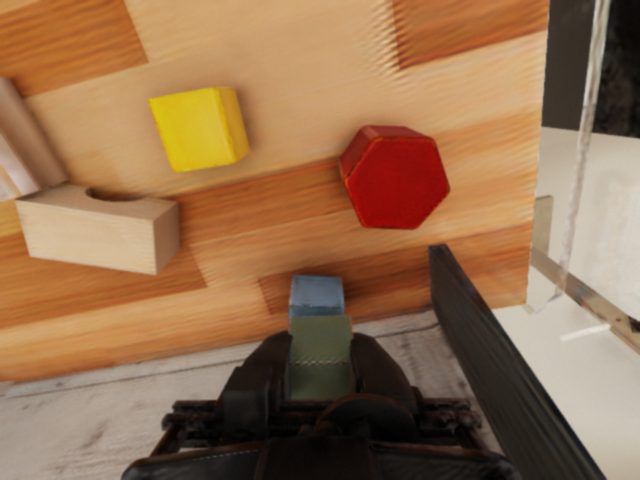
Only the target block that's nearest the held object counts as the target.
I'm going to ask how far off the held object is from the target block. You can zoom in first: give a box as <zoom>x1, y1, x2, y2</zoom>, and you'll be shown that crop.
<zoom>240, 280, 390, 430</zoom>
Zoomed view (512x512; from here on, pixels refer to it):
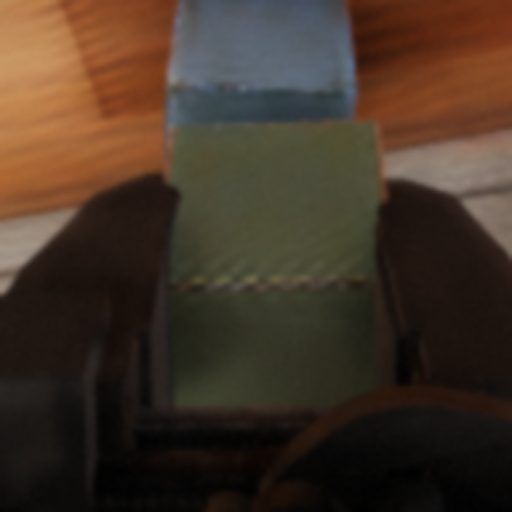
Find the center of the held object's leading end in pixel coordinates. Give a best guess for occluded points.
(278, 198)
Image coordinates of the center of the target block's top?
(256, 162)
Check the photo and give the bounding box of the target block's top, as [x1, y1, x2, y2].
[161, 82, 358, 237]
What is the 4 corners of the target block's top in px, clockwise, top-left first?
(164, 82), (358, 92), (340, 237), (161, 227)
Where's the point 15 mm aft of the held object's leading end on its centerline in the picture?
(277, 277)
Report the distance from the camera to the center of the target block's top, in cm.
17.3 cm
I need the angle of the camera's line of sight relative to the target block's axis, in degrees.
42 deg
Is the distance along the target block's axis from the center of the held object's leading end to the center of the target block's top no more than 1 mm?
No
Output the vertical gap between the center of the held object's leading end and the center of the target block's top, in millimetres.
9.9 mm
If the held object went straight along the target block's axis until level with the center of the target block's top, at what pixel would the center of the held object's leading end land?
(279, 152)
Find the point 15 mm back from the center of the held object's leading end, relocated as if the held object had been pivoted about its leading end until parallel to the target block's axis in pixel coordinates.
(278, 277)
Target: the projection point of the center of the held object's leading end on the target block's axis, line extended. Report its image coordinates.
(254, 208)
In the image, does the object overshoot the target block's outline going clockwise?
No.
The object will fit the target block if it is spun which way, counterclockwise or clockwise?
clockwise
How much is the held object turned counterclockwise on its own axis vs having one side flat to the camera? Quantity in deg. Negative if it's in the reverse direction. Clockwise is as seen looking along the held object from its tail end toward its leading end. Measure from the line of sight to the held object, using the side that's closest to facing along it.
4
